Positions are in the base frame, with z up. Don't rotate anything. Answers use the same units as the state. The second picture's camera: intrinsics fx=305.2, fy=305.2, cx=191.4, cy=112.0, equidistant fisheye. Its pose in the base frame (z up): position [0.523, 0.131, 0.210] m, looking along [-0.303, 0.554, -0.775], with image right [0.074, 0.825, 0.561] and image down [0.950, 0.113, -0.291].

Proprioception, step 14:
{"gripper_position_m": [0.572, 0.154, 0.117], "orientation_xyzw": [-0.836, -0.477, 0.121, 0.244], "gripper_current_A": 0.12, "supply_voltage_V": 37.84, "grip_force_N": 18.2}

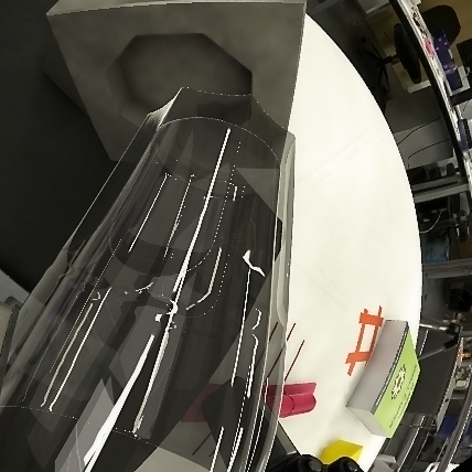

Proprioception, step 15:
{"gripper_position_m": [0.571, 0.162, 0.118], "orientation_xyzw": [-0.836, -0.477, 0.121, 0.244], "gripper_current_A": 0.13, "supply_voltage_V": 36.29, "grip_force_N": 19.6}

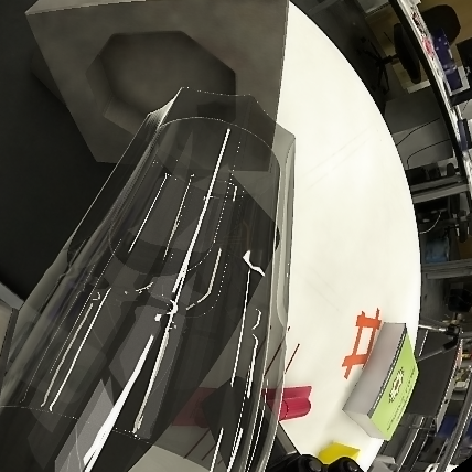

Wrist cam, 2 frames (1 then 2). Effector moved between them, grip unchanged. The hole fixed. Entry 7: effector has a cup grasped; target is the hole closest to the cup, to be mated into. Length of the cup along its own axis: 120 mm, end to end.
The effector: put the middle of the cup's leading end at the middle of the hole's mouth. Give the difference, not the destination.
[-0.022, -0.018, -0.013]
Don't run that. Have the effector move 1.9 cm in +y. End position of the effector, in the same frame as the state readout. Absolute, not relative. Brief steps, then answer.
Now at [0.571, 0.162, 0.118]
Move by [0.000, 0.019, 0.000]
x: 0.571 + 0.000 = 0.571
y: 0.162 + 0.019 = 0.181
z: 0.118 + 0.000 = 0.118
Final answer: [0.571, 0.181, 0.118]
